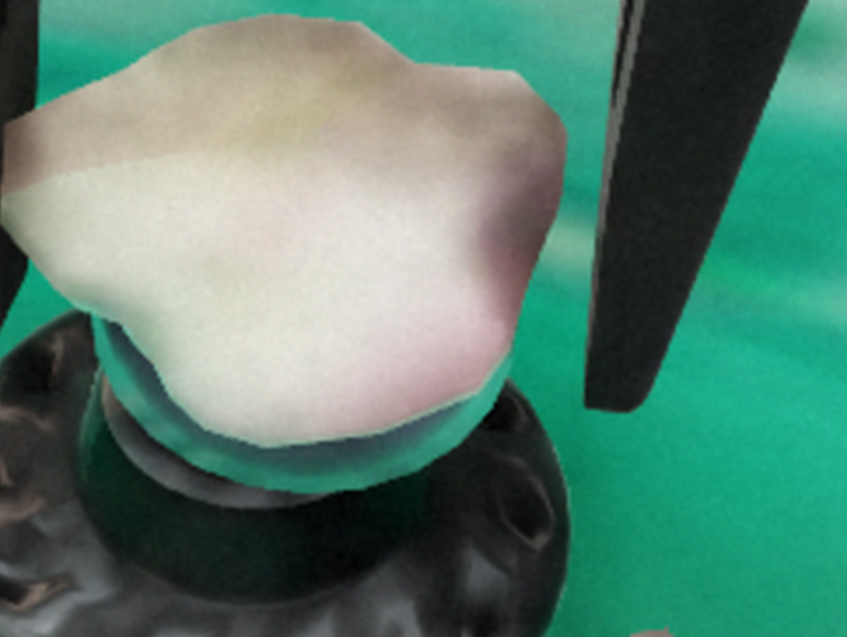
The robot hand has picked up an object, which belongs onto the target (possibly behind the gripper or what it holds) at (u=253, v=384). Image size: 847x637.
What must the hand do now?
Swing the object's back end 6° to the far side, pivoting on its bottom. Shift the object 3.2 mm left and 1.6 mm to the near side. Then push it straight on.
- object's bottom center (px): (306, 314)
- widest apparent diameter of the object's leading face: 427 px
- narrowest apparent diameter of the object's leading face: 344 px
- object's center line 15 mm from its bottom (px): (303, 140)
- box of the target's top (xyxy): [97, 270, 407, 506]
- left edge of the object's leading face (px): (90, 311)
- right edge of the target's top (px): (408, 387)
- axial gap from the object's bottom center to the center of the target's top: 4.4 mm
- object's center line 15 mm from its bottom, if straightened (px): (305, 119)
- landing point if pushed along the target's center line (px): (306, 365)
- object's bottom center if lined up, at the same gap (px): (251, 334)
